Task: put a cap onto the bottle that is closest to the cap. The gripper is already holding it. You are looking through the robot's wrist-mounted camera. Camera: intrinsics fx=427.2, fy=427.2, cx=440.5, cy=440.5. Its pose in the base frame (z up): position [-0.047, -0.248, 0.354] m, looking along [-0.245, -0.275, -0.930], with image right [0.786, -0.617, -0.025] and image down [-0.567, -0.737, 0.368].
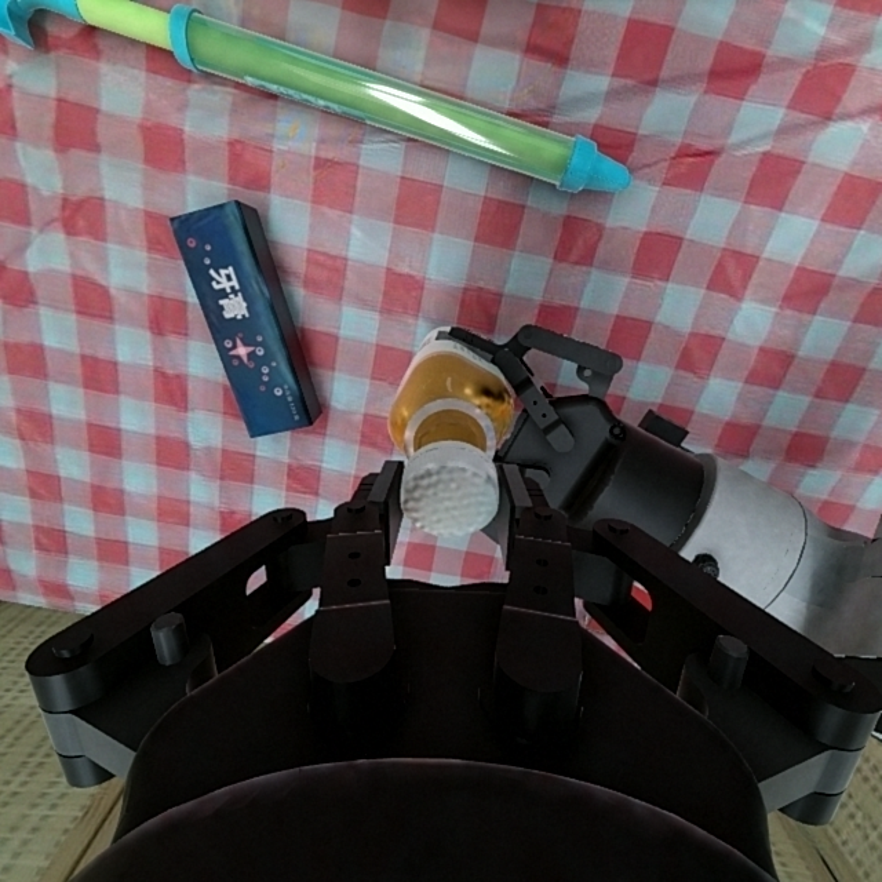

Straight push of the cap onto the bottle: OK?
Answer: Not yet. Tilt the cap's rear end 12° to the near side, pivoting on its leading end. Then slide it straight on.
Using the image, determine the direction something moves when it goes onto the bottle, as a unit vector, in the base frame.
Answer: [0.00, 0.00, -1.00]
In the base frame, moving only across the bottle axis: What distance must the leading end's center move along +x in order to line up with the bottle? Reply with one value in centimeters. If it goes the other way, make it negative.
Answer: 0.00
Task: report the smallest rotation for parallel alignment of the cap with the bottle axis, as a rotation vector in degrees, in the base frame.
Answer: [-9, 8, 0]
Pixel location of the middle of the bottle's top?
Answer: x=449, y=453
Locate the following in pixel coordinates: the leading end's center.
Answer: x=449, y=479
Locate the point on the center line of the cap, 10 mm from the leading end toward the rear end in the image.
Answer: x=449, y=497
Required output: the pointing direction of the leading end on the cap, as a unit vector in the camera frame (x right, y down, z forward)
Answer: [0.04, -0.55, 0.84]
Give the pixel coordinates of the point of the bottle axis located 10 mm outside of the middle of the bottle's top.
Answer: x=449, y=463
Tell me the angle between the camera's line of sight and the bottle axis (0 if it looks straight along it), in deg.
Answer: 23°
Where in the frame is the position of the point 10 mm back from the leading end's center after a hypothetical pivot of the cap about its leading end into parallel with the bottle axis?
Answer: x=449, y=492
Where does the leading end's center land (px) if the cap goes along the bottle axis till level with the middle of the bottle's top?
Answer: x=450, y=454
